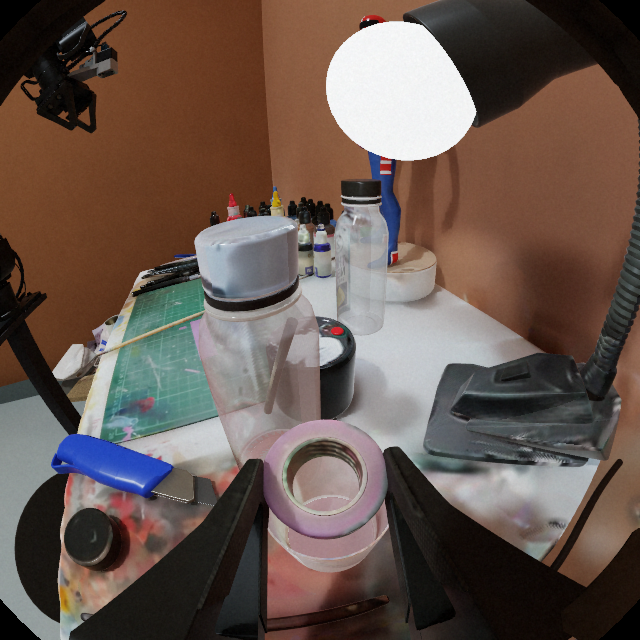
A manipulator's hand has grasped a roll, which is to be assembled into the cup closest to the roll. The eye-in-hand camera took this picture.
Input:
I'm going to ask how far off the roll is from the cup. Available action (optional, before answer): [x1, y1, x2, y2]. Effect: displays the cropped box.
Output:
[190, 360, 440, 610]
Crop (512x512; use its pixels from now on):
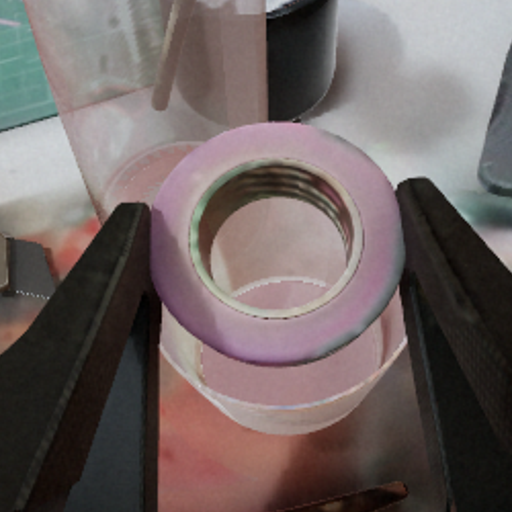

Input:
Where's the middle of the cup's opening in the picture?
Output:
[281, 278]

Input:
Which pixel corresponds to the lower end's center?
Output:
[278, 258]

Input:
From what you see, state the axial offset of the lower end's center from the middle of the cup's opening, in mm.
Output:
6.9

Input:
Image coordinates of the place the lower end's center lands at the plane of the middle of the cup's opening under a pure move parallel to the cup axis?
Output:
[279, 273]

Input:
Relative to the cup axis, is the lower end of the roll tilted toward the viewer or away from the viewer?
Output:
away

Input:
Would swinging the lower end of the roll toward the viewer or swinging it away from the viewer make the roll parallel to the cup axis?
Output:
toward

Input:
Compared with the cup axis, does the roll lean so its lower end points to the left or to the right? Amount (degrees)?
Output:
0.0°

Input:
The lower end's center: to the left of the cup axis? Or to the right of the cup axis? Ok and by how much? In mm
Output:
0.4 mm left

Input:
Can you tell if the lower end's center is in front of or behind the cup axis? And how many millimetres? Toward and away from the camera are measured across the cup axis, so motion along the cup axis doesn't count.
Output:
1.2 mm behind
